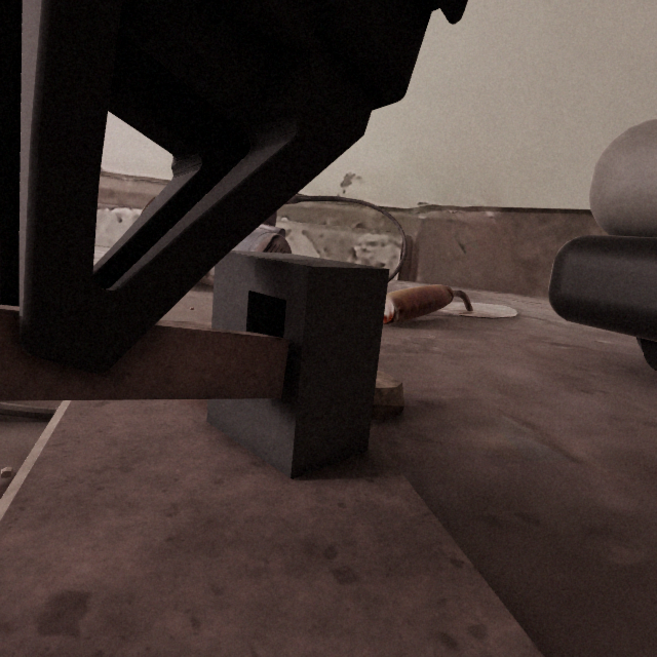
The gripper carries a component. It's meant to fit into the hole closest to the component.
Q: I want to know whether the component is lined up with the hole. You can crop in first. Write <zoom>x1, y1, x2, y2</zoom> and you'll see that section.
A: <zoom>50, 240, 340, 530</zoom>
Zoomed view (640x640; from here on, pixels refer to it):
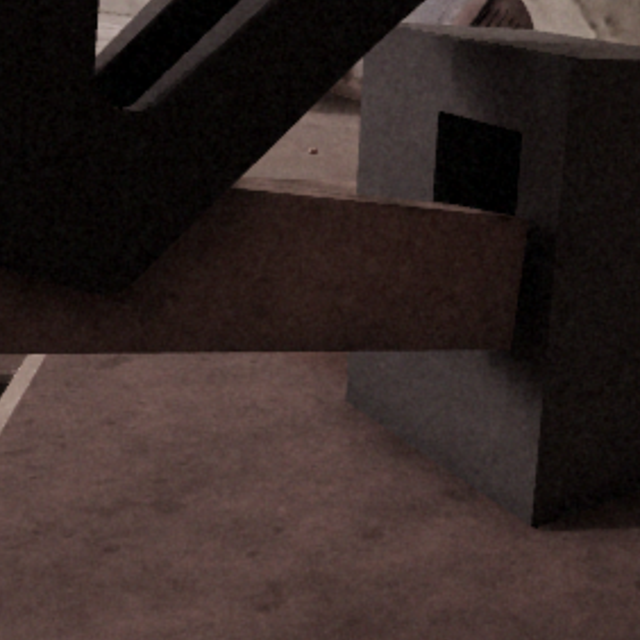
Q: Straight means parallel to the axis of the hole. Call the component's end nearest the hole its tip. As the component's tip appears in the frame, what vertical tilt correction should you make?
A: Tip tilted up
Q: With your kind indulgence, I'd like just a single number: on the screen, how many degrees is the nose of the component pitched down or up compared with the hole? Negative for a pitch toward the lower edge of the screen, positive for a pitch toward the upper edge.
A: -9°
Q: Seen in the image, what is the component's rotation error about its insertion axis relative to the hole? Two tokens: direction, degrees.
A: anticlockwise 6
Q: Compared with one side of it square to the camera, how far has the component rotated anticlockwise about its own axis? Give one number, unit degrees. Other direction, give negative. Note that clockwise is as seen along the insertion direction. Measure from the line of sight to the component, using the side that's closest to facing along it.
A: -7
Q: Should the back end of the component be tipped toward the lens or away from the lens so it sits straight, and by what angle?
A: Away from the lens, 2°
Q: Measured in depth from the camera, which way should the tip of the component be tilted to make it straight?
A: Toward the camera
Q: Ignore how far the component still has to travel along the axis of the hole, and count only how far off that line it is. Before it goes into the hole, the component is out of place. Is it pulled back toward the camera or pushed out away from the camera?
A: Pulled back
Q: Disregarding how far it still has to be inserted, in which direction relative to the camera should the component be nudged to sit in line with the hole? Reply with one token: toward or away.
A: away
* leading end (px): (482, 274)
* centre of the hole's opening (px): (473, 187)
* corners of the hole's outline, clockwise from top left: (438, 110), (522, 132), (511, 270), (430, 236)
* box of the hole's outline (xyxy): [430, 110, 522, 270]
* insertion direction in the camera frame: [0.72, -0.07, 0.69]
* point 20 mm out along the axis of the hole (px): (329, 198)
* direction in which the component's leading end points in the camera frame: [0.71, 0.10, 0.70]
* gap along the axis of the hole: 2.3 mm
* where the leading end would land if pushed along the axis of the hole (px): (496, 272)
